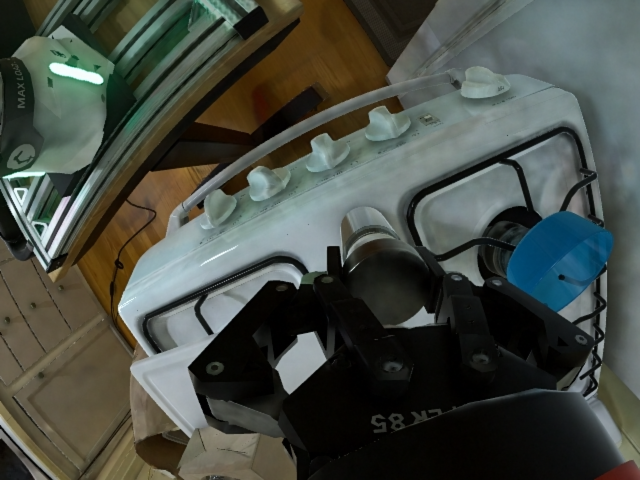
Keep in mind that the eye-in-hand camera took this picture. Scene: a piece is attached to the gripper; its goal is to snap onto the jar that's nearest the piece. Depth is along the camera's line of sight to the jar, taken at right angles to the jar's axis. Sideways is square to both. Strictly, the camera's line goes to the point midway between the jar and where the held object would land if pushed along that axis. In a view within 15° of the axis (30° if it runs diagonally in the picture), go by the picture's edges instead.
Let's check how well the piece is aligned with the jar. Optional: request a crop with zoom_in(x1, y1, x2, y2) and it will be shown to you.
zoom_in(290, 180, 470, 360)
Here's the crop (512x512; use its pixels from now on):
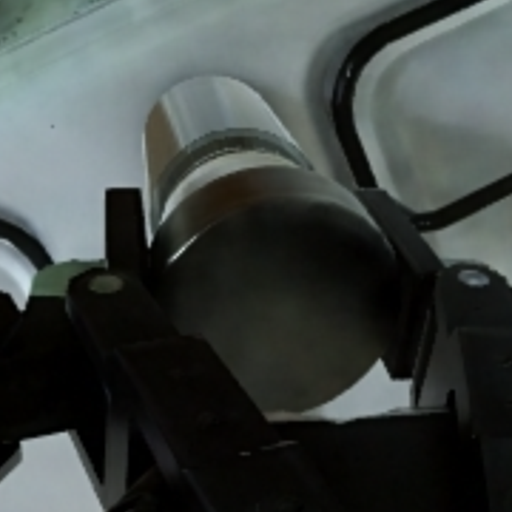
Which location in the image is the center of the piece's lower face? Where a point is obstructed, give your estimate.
(263, 277)
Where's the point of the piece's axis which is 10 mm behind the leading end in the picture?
(274, 306)
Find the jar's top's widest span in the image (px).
178
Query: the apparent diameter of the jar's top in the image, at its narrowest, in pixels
163
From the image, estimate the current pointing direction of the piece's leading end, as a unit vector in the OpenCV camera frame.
[-0.01, -0.38, 0.92]
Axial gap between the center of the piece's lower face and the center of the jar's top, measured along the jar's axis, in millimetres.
34.6 mm
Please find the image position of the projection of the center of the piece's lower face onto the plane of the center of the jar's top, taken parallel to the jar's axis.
(239, 213)
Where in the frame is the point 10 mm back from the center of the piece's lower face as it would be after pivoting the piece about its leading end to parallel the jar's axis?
(271, 300)
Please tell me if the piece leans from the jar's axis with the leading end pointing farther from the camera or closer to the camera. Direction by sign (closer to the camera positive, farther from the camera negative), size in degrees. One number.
7
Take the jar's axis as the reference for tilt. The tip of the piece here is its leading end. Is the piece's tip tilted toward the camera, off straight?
Yes.
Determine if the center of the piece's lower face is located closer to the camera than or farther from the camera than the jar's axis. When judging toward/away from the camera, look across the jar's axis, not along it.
closer
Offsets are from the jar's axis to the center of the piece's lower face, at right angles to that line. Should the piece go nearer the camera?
No
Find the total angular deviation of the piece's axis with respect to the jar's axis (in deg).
7
